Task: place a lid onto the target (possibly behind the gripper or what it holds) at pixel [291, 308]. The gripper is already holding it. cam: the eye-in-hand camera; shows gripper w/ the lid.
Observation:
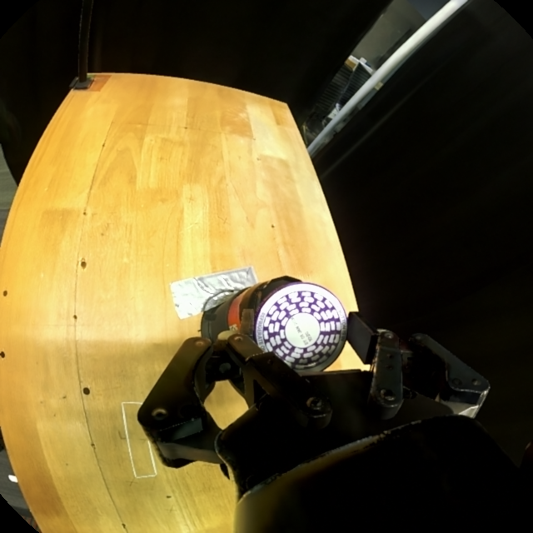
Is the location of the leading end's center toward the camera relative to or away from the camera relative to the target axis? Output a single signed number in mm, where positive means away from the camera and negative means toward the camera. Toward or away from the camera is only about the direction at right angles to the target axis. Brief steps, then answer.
Leading end at (300, 329), target at (291, 308)
Gap along the axis ≈ 32.4 mm
Pushed straight on, it lands at (278, 334)
Its miss has a component of 20.4 px toward the camera
Scale that way ≈ 1.02 px/mm
Offset = 20.4 / 1.02 = 20.0 mm
So: -20.0
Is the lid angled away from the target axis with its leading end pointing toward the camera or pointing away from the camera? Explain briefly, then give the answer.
Leading end at (300, 329)
10 mm back along its center line: (303, 330)
If it were straight, that would be at (308, 327)
The difference has a component of 5.2 px toward the camera
At about 1.23 px/mm, that's 5.2 / 1.23 = 4.2 mm
Its rear end leans asin(4.2 / 10) = 25° that way, so its leading end points away from the camera
So: Away
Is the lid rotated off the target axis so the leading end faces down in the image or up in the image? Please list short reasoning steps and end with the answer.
Leading end at (300, 329)
10 mm back along its center line: (303, 330)
If it were straight, that would be at (308, 327)
The difference has a component of 1.6 px down in the image
At about 1.48 px/mm, that's 1.6 / 1.48 = 1.1 mm
Its rear end leans asin(1.1 / 10) = 6° that way, so its leading end points up in the image
So: Up
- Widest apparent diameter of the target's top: 69 px
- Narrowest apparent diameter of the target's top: 57 px
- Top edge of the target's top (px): (280, 275)
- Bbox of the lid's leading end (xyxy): [252, 281, 345, 375]
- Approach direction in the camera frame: [-0.43, 0.36, 0.83]
